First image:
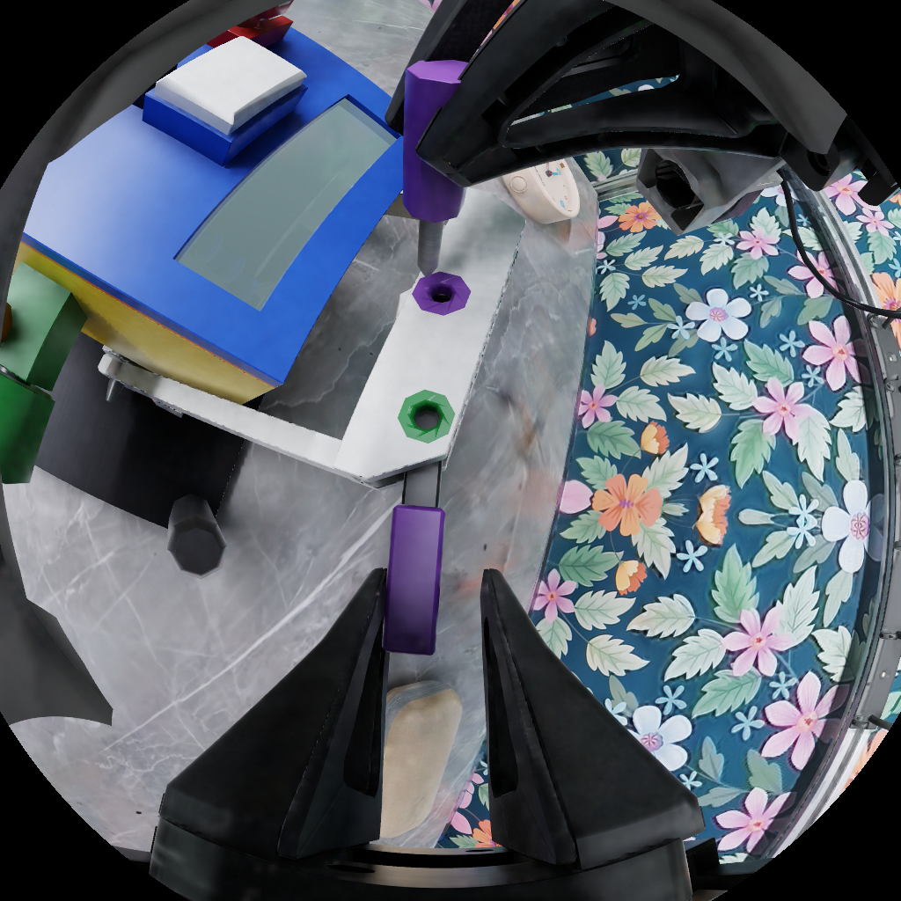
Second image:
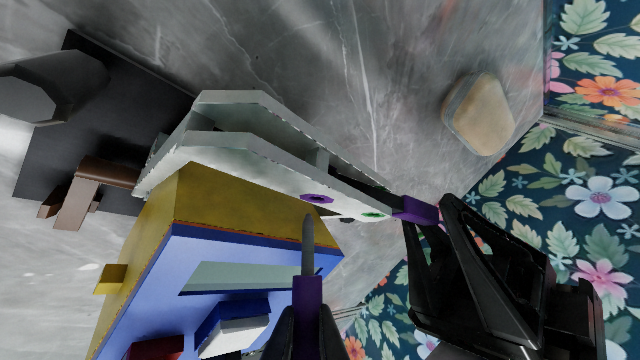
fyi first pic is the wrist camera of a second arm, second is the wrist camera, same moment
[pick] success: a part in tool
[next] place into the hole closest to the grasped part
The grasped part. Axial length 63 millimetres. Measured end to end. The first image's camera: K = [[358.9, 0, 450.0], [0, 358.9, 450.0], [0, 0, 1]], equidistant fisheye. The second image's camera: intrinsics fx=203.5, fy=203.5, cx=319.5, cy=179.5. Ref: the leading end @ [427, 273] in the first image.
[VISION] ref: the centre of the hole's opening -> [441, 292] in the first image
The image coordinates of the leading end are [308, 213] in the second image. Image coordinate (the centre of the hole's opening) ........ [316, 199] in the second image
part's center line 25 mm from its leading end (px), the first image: [432, 213]
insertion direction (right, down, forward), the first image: [-0.02, 0.25, 0.97]
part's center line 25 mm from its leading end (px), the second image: [307, 267]
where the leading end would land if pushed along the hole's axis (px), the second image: [310, 199]
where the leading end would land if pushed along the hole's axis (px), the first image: [427, 289]
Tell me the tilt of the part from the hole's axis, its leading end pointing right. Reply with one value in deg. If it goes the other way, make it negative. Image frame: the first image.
-4
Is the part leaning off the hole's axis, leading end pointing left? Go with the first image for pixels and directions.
yes
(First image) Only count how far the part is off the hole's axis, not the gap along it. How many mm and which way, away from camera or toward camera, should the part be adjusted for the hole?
1.6 mm toward the camera.
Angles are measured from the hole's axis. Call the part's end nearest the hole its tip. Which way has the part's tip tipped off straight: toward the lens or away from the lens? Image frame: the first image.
Away from the lens, by 5°.
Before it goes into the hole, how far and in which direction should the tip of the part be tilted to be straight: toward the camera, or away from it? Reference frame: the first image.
5° toward the camera
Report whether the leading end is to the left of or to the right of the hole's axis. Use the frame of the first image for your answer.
left
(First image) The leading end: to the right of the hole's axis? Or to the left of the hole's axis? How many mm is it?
4.3 mm left
